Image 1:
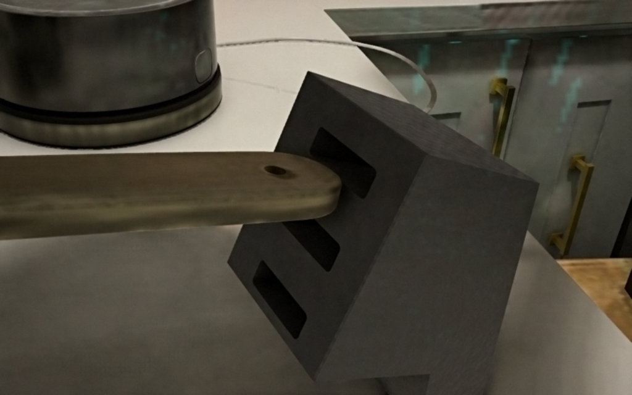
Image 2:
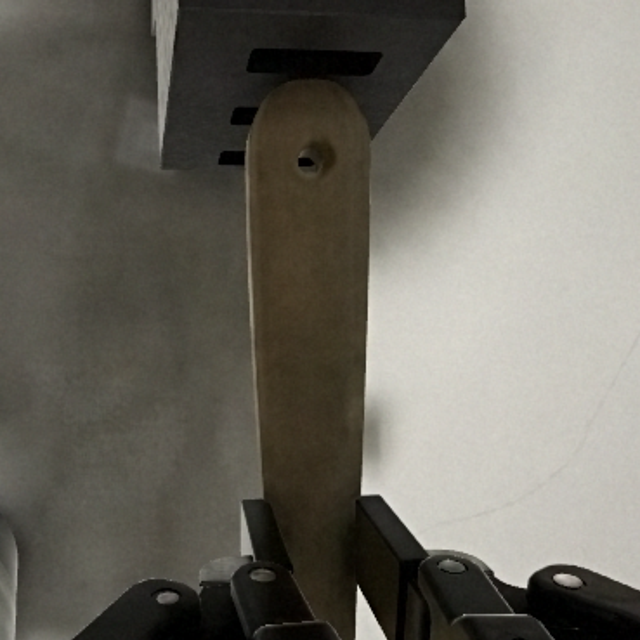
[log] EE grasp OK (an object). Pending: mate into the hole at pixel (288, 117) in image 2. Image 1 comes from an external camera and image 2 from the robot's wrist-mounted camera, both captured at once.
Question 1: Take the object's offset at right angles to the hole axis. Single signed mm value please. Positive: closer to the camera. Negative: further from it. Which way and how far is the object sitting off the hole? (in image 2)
16.0

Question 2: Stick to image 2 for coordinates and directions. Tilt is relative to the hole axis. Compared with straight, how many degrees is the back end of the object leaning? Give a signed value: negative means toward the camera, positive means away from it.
+11°

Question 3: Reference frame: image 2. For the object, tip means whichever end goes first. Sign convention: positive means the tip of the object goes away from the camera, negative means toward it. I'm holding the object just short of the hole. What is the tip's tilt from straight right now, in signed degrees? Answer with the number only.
-11

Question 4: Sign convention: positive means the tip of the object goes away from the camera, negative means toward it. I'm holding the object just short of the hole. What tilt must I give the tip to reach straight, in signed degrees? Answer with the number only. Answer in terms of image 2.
11

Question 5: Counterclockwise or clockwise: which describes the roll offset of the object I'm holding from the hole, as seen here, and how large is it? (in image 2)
Counterclockwise, 4°.

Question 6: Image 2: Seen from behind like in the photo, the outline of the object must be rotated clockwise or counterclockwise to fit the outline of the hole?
clockwise

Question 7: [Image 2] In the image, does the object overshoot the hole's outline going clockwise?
No.

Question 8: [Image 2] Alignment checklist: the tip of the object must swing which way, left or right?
left

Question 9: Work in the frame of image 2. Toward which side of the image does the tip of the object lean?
Right

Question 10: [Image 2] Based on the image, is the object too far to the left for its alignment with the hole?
No
